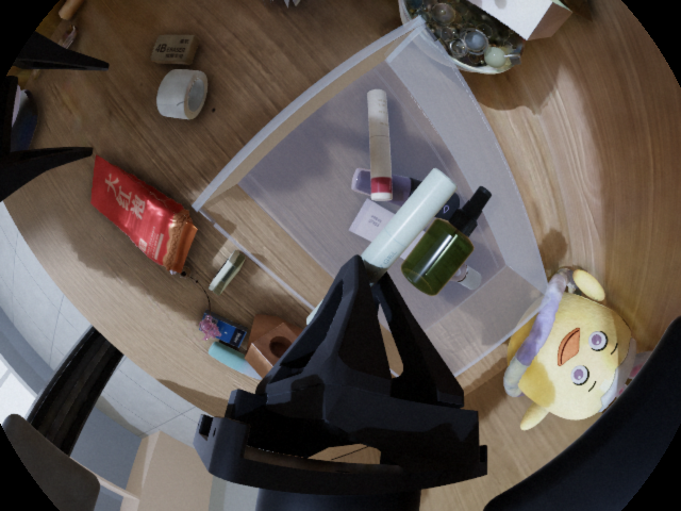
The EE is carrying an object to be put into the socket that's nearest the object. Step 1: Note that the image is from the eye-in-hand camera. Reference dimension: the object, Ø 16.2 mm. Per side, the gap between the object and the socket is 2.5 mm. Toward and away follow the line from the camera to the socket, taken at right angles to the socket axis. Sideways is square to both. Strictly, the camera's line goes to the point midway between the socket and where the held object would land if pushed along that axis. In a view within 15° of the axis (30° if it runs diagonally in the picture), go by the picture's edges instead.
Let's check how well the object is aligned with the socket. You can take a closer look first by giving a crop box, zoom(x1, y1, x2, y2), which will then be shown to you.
zoom(230, 290, 350, 410)
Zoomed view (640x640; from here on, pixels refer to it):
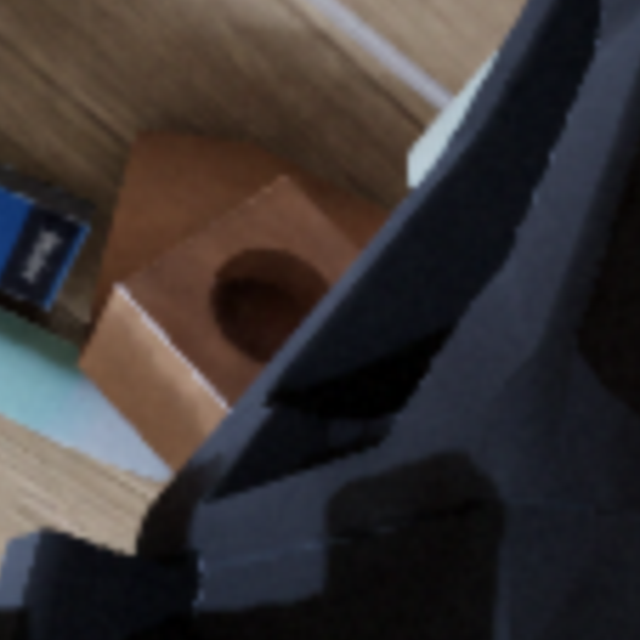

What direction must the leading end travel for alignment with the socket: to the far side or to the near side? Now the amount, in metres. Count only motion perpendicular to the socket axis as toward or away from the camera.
Far side, 0.013 m

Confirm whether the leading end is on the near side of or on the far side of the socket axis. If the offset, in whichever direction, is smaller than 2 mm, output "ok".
Near side

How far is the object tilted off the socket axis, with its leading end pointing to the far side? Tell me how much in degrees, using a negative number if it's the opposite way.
-7

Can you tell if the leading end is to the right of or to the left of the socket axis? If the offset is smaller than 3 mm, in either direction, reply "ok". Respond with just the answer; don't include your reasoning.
Right

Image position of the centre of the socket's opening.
[277, 307]

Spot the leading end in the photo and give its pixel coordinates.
[466, 193]

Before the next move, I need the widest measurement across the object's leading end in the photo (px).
141 px

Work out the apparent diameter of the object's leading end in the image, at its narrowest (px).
89 px

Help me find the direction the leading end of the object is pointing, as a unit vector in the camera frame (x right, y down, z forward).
[-0.56, 0.71, 0.42]

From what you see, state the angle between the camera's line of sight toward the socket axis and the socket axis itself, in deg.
34°

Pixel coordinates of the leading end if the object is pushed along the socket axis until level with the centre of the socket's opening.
[293, 406]
